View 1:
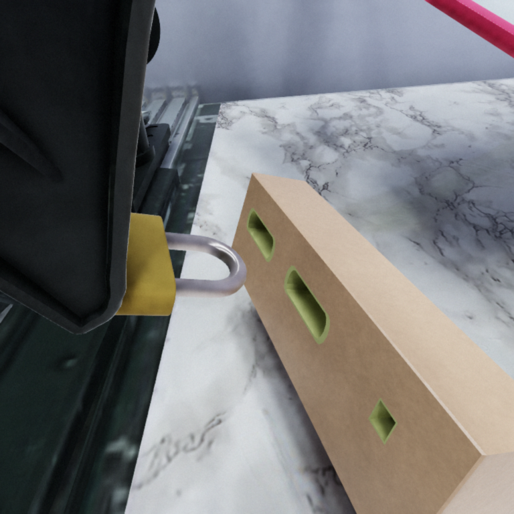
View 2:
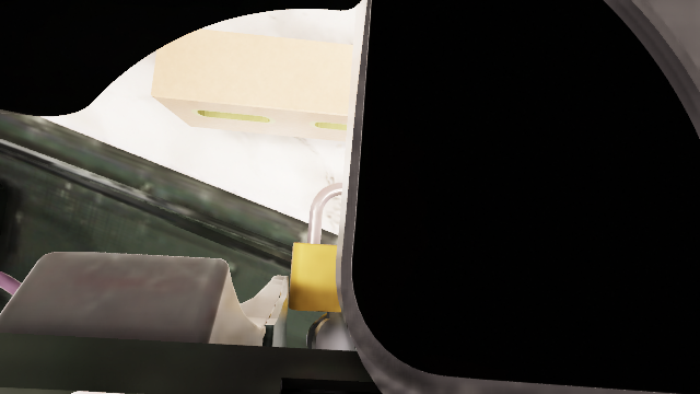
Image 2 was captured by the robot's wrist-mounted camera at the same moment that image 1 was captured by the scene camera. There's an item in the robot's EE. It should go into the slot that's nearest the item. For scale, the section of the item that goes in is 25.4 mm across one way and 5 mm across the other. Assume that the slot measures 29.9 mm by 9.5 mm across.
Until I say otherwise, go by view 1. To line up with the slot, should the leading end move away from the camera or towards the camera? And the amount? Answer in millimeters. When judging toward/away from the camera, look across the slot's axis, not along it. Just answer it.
5.9 mm away
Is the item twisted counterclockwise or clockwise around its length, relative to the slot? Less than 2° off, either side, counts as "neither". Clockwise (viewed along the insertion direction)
clockwise
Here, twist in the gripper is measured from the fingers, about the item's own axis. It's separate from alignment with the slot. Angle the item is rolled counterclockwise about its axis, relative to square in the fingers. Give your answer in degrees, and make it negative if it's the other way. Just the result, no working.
-7
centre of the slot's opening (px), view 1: (304,302)
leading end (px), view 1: (244,267)
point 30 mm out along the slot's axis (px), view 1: (219,298)
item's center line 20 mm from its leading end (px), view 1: (179,263)
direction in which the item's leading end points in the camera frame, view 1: [0.91, 0.08, 0.42]
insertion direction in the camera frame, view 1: [0.91, 0.08, 0.40]
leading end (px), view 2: (344,182)
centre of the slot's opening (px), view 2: (349,128)
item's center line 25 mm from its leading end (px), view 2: (340,247)
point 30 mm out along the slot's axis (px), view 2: (343,198)
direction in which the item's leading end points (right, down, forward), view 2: [0.07, -0.99, 0.11]
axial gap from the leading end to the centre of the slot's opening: 24.6 mm
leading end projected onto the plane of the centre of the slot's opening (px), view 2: (350,120)
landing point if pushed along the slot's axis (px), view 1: (315,272)
